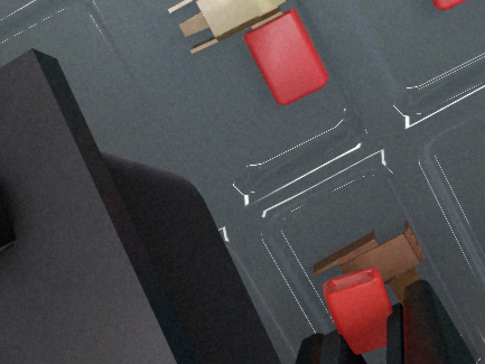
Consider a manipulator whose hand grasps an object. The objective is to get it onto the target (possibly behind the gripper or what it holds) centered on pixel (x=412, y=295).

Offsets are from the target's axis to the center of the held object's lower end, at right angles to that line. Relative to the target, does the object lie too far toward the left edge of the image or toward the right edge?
It lies too far toward the left edge.

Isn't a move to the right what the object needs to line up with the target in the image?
Yes

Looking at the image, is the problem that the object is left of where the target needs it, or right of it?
It's left of it.

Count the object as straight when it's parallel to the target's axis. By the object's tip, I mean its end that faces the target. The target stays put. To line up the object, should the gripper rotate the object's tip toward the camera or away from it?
Rotate the tip 10° away from the camera.

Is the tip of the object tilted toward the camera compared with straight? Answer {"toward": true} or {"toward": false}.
{"toward": true}

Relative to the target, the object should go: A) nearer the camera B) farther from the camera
B

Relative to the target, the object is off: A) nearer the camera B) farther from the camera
A

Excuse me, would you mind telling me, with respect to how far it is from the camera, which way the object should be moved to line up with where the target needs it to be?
Farther from the camera
